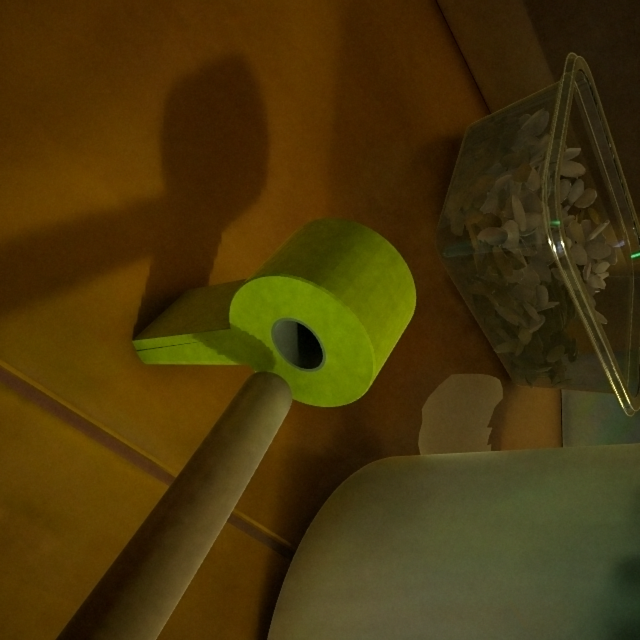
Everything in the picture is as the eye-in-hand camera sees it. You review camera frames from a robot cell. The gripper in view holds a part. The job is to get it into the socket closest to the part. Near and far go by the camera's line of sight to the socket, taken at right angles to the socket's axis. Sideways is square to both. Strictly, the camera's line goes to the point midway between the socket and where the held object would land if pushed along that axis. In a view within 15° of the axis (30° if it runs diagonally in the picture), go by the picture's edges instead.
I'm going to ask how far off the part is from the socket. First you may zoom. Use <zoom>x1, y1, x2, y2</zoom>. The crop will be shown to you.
<zoom>170, 290, 380, 500</zoom>
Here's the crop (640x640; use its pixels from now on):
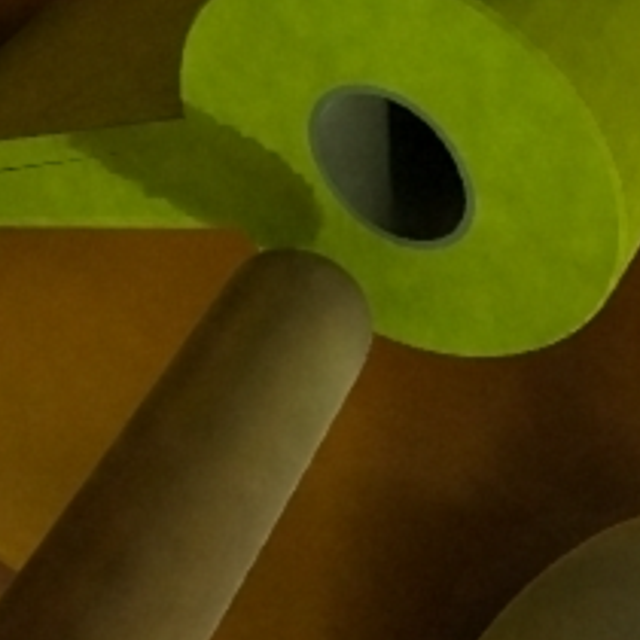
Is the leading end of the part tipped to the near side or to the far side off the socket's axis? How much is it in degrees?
11° to the far side
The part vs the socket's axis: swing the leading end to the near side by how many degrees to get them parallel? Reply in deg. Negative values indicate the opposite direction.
11
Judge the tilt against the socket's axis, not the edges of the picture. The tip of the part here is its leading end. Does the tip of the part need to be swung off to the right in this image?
Yes.
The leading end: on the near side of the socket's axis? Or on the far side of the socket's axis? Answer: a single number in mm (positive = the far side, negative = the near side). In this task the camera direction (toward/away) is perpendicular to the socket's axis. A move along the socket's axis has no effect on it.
9.4
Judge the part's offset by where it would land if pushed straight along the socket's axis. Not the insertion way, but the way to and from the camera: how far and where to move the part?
9.4 mm closer to the camera
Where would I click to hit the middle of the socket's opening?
(391, 168)
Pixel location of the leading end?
(311, 297)
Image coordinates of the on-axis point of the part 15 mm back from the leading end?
(234, 420)
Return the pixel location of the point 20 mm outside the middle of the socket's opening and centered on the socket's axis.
(253, 344)
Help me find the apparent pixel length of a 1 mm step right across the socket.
13.4
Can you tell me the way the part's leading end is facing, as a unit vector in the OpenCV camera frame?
[0.30, -0.49, 0.82]
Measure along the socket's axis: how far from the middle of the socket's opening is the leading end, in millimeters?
6.8 mm
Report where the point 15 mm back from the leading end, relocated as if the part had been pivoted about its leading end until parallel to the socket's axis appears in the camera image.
(207, 433)
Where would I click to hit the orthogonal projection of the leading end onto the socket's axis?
(347, 224)
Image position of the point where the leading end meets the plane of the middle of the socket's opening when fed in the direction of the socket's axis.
(354, 241)
